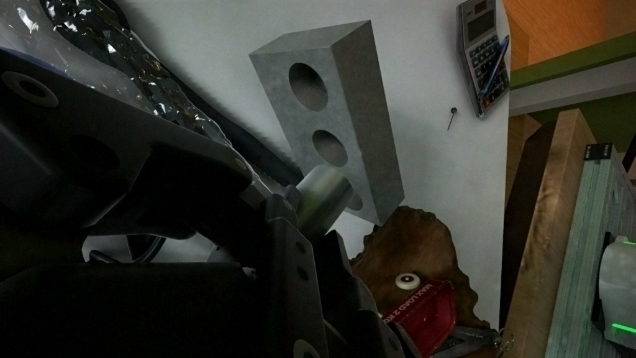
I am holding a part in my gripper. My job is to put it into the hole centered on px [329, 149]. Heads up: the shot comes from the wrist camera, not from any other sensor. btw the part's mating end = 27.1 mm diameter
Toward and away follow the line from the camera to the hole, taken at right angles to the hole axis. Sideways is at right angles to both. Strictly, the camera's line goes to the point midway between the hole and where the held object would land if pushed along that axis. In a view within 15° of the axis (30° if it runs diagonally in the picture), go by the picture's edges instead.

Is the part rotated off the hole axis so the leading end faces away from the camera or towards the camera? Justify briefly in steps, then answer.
If it were straight, the part would be seen about 62° from end-on
It's seen about 58° from end-on
Its rear end leans 62 - 58 = 4° towards the camera, so its leading end points away from the camera
So: away

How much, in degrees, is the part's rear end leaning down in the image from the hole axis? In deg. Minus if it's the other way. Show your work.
Leading end at (333, 183)
30 mm back along its center line: (299, 222)
If it were straight, that would be at (295, 220)
The difference has a component of 3.5 px down in the image
At about 2.01 px/mm, that's 3.5 / 2.01 = 1.7 mm
Its rear end leans asin(1.7 / 30) = 3° that way, so its leading end points up in the image
So: 3

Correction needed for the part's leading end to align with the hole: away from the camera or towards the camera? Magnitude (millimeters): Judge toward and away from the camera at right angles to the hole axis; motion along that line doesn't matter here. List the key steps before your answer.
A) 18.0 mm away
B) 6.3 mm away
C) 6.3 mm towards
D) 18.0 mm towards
Leading end at (333, 183), hole at (329, 149)
Gap along the axis ≈ 24.8 mm
Pushed straight in, it lands at (359, 156)
Its miss has a component of 16.4 px towards the camera
Scale that way ≈ 0.91 px/mm
Offset = 16.4 / 0.91 = 18.0 mm
So: A

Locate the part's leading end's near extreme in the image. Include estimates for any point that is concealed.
(344, 174)

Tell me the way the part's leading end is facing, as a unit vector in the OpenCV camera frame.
[0.58, -0.64, 0.50]
